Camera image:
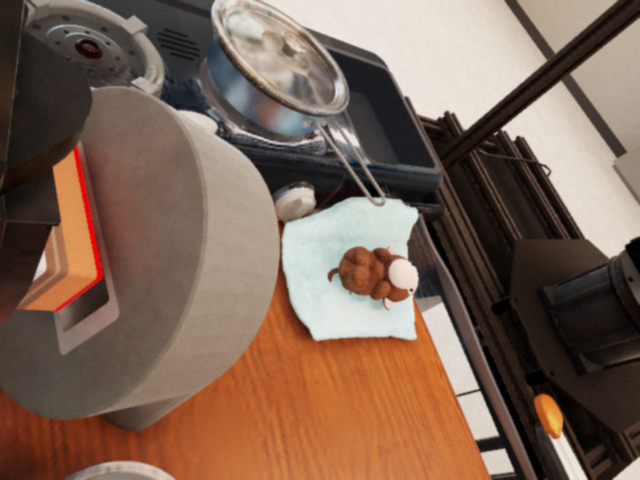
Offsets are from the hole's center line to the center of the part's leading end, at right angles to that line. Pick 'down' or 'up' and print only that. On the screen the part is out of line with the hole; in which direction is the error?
up
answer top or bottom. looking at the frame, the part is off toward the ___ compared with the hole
top
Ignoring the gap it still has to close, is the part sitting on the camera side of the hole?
Yes
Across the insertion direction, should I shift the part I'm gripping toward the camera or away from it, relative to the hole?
I should shift it away from the camera.
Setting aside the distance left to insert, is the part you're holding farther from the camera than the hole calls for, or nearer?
Nearer
